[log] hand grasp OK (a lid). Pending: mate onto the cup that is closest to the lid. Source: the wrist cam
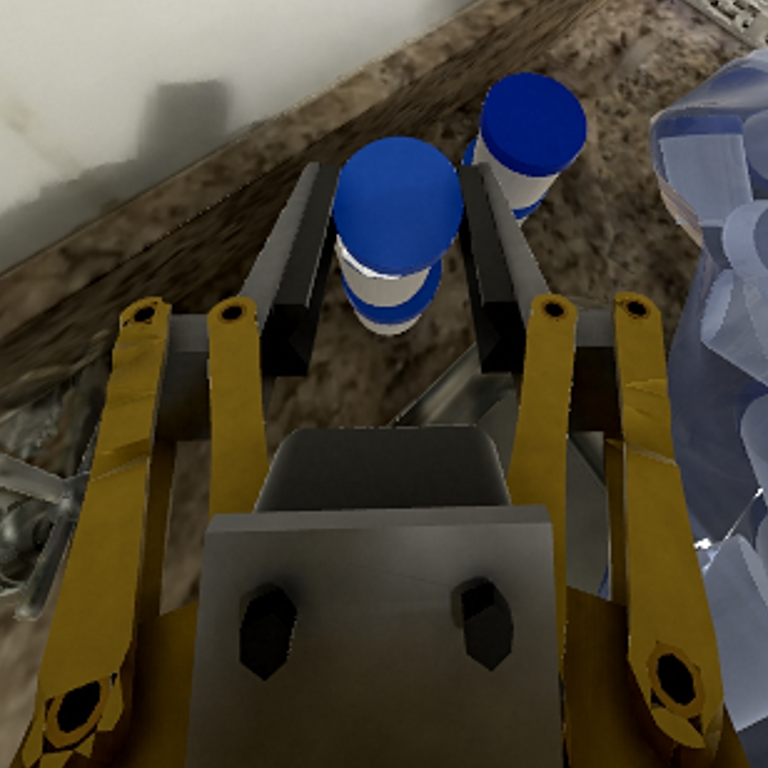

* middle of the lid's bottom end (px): (398, 206)
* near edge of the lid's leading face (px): (393, 276)

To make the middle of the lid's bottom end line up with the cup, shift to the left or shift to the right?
left

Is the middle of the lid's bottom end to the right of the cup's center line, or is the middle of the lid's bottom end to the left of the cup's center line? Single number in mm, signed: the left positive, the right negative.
-3.4

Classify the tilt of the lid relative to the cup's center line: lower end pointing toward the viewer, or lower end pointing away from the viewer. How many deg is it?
3.0 degrees away
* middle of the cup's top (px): (388, 216)
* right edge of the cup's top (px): (441, 220)
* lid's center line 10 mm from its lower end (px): (398, 197)
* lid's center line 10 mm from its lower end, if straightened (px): (399, 196)

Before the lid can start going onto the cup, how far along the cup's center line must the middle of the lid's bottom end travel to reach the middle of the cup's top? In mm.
Can't tell exactly from this far: about 0 to 19 mm. A closer look would help.

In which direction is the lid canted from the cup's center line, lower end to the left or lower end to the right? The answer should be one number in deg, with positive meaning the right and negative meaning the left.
1.2
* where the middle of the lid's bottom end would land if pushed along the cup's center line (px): (397, 215)
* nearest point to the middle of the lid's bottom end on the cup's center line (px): (388, 207)
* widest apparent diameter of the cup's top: 108 px
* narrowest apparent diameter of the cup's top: 104 px
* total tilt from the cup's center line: 3.2 degrees
